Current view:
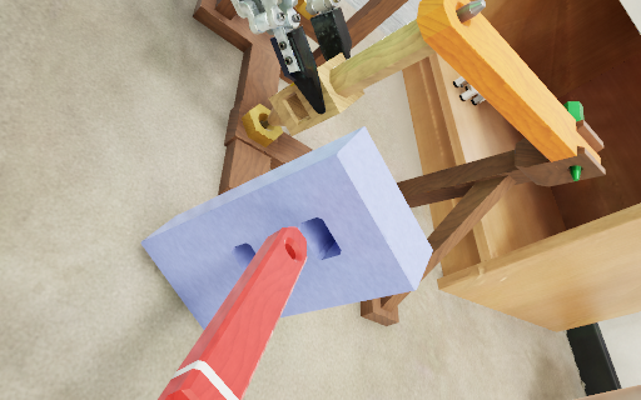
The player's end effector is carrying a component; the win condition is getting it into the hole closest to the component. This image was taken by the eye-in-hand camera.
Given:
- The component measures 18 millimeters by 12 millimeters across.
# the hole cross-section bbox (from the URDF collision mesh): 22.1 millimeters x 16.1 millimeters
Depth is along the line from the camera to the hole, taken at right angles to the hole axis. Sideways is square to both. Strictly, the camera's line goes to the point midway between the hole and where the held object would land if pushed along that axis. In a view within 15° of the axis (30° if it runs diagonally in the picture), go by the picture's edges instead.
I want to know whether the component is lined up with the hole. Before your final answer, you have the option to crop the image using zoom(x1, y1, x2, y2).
zoom(210, 160, 390, 340)
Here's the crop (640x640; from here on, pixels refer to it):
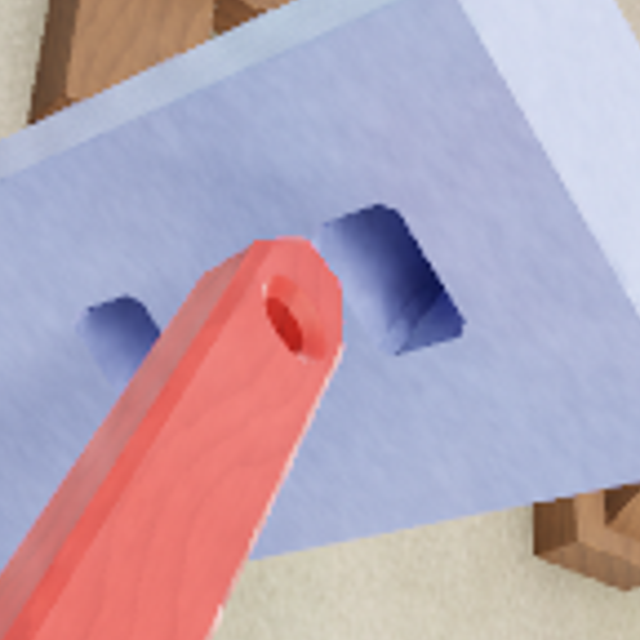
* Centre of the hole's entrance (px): (387,281)
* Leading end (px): (292,277)
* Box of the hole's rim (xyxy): [302, 198, 473, 359]
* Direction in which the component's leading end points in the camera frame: [0.20, -0.37, 0.91]
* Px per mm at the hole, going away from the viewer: 5.4
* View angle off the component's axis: 31 degrees
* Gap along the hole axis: 12.3 mm
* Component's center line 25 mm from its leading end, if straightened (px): (194,389)
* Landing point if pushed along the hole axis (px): (334,229)
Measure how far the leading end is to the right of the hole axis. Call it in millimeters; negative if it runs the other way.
-10.0
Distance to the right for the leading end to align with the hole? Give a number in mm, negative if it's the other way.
10.0
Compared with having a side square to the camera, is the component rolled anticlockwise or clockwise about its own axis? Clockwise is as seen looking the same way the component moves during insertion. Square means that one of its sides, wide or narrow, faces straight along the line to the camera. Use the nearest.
Clockwise
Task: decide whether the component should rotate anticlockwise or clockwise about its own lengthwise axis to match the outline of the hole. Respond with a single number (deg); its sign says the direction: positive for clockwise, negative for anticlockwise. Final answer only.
6
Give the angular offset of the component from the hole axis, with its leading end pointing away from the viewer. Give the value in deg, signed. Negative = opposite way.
14
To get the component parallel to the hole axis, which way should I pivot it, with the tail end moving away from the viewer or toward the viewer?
Away
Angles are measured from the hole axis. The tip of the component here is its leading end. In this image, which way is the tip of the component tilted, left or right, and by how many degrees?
Left, 7 degrees
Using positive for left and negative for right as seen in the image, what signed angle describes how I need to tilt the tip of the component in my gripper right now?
-7°
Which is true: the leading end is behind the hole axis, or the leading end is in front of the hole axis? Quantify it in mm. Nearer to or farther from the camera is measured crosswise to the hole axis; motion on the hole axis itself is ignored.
1.2 mm in front
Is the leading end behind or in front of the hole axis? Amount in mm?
1.2 mm in front
